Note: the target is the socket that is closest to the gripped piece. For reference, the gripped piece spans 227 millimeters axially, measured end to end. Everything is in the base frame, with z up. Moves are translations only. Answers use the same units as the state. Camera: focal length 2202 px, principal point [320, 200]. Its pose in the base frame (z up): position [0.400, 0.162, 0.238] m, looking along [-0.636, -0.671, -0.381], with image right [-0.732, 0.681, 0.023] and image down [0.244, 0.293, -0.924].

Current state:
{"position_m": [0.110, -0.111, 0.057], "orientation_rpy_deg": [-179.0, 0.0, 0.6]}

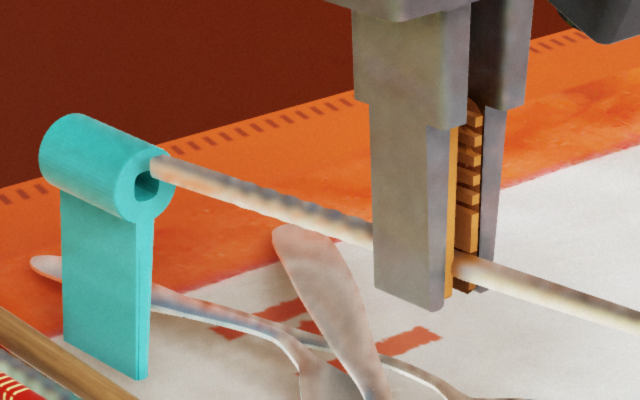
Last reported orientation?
[-179.0, 0.0, 0.6]
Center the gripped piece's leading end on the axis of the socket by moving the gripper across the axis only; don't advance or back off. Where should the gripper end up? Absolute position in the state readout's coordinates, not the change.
[0.109, -0.111, 0.050]
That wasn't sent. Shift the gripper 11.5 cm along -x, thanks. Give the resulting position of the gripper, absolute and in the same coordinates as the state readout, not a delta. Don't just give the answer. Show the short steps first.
Now at [0.110, -0.111, 0.057]
Move by [-0.115, 0.000, 0.000]
x: 0.110 - 0.115 = -0.005
y: -0.111 + 0.000 = -0.111
z: 0.057 + 0.000 = 0.057
So: [-0.005, -0.111, 0.057]
